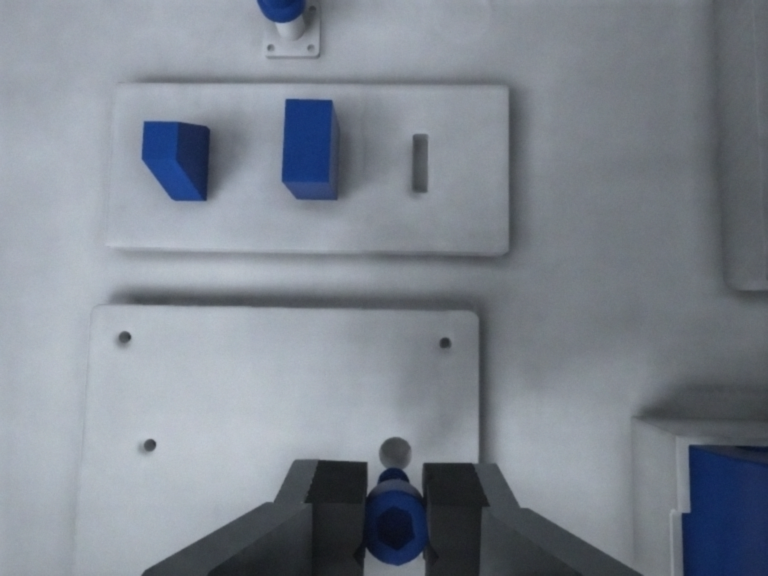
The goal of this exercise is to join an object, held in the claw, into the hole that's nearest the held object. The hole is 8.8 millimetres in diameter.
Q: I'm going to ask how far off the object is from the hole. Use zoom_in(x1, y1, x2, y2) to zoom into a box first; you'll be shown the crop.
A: zoom_in(290, 366, 500, 576)
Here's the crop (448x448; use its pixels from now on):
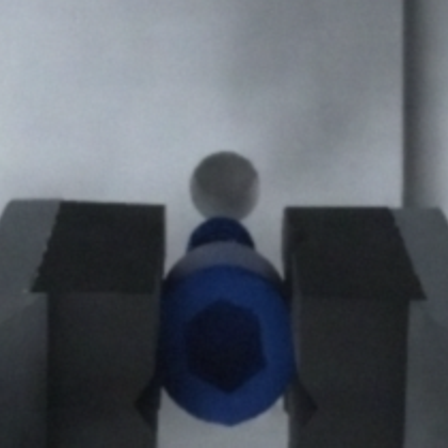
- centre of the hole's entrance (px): [225, 187]
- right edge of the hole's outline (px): [260, 187]
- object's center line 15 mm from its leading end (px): [222, 295]
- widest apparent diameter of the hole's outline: 71 px
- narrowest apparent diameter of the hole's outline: 69 px
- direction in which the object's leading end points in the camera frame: [0.01, 0.19, 0.98]
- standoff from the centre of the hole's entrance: 11.4 mm
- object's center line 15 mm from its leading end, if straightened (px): [220, 315]
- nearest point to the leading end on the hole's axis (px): [226, 221]
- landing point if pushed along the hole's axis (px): [220, 215]
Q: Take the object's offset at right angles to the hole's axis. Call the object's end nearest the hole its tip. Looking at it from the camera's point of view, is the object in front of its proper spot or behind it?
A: behind
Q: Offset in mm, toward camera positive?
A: -3.5 mm
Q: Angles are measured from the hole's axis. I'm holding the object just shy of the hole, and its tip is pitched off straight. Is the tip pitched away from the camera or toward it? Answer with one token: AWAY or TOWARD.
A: AWAY
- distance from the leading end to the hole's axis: 3.5 mm
